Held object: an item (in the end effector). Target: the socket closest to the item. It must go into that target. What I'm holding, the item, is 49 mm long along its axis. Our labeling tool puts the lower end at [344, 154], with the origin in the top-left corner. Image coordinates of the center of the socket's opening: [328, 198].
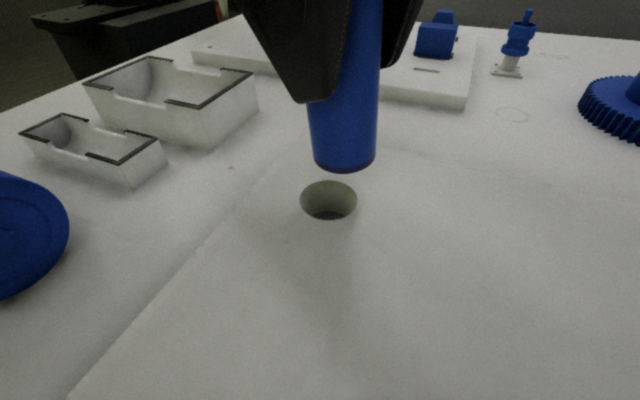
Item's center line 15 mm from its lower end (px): [342, 101]
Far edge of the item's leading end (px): [344, 136]
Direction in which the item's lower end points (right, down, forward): [0.09, 0.68, 0.72]
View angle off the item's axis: 51.7°
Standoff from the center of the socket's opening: 15 mm
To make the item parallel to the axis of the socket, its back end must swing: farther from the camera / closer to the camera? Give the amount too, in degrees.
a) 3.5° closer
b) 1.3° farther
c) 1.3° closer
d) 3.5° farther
d
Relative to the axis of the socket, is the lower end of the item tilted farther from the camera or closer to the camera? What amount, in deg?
3.5° farther
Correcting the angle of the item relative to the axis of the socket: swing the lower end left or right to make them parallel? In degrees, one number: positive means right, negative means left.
-4.0
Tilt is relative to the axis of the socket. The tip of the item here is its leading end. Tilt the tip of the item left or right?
Left
